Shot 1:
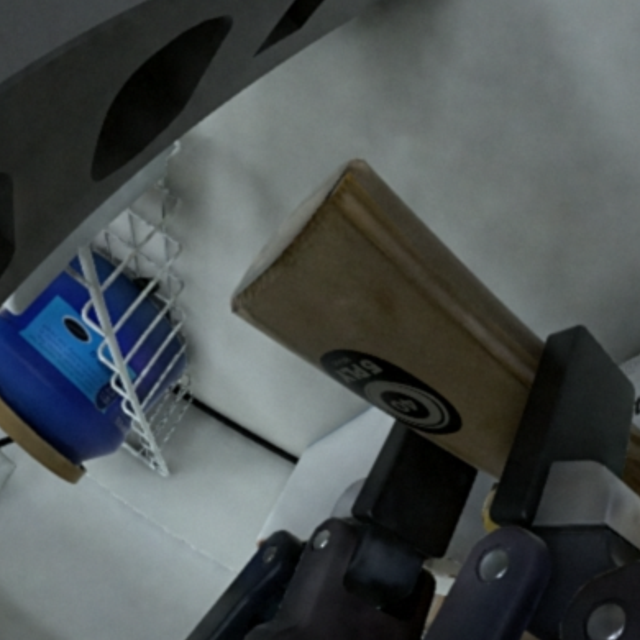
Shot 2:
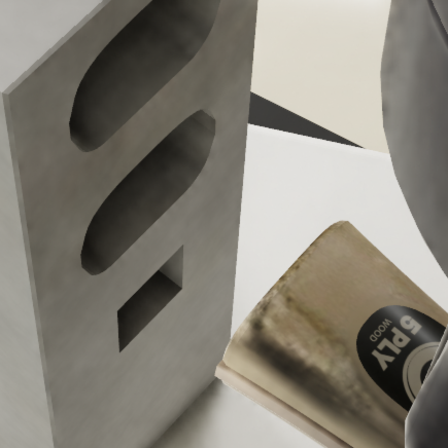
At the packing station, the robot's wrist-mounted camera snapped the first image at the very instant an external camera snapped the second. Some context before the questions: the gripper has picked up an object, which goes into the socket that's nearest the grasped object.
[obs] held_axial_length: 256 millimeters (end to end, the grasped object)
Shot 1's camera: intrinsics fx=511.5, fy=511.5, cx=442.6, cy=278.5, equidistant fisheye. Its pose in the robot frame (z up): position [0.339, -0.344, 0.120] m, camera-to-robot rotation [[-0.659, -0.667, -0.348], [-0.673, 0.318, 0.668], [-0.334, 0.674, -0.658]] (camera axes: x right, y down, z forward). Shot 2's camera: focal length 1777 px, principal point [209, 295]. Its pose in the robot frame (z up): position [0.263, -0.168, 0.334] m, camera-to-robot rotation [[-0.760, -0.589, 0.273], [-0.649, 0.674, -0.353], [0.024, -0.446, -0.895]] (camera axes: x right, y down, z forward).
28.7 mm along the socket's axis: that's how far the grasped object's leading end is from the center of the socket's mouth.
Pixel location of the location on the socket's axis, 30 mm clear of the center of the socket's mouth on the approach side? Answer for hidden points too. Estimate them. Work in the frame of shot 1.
[291, 234]
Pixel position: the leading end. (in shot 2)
[278, 295]
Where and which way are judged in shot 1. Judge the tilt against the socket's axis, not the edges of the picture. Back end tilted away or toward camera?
away
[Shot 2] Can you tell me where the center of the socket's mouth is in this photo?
[149, 192]
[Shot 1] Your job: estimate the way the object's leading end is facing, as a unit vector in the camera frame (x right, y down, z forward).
[-0.68, -0.61, -0.39]
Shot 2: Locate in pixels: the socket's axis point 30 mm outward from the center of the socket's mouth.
[287, 297]
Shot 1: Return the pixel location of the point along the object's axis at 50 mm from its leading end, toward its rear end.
[491, 401]
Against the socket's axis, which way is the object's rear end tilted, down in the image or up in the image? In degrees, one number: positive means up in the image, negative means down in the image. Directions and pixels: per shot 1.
3
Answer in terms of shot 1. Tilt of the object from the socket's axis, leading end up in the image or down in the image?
down
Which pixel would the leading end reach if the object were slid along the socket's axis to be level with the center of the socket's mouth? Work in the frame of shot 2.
[146, 195]
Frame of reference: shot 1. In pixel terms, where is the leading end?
[282, 231]
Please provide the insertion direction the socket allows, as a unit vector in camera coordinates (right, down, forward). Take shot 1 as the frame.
[-0.66, -0.67, -0.35]
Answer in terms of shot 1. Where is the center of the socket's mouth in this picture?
[157, 101]
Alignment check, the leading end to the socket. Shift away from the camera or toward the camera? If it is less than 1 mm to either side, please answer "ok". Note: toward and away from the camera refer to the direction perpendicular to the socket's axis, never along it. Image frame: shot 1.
ok
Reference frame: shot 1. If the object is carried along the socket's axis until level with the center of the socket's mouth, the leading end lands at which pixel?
[155, 105]
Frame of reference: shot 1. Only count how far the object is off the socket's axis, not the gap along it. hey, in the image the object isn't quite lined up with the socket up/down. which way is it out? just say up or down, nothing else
down
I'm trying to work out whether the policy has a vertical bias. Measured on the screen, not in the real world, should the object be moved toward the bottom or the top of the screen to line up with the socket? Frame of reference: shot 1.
Top
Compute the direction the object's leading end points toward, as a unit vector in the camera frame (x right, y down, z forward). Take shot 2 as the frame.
[-0.76, -0.62, 0.21]
